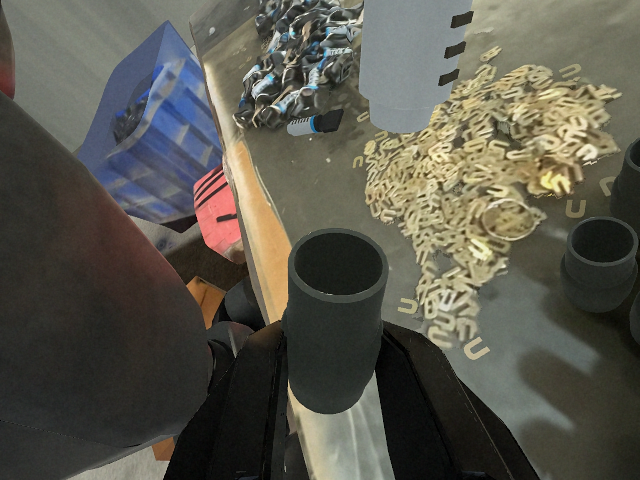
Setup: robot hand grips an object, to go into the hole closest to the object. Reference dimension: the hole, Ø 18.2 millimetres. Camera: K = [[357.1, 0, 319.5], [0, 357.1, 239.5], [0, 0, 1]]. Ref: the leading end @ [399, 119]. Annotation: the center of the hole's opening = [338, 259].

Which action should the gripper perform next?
Shift the object 7.7 mm left and 8.5 mm to the near side. Then slide it straight in.
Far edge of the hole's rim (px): [344, 231]
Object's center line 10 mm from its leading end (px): [408, 56]
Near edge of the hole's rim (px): [332, 293]
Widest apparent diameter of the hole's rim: 90 px
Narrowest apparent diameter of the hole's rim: 63 px
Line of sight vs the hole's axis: 45.4 degrees
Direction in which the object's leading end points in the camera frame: [0.01, 0.73, 0.68]
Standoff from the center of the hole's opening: 26.8 mm
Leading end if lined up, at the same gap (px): [348, 137]
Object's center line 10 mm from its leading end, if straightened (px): [410, 56]
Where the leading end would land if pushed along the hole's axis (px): [378, 237]
